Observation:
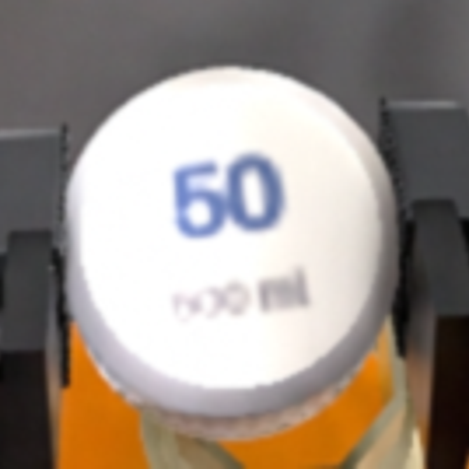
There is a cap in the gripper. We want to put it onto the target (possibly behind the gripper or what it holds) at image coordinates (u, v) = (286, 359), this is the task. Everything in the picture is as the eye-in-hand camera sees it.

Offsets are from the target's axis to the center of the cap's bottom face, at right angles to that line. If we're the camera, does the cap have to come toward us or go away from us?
toward us
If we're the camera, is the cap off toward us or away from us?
away from us
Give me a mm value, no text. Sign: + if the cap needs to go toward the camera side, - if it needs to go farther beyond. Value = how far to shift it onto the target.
6
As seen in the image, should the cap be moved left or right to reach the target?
Right
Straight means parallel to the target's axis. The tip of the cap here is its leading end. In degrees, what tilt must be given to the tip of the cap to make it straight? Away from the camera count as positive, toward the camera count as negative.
-7°
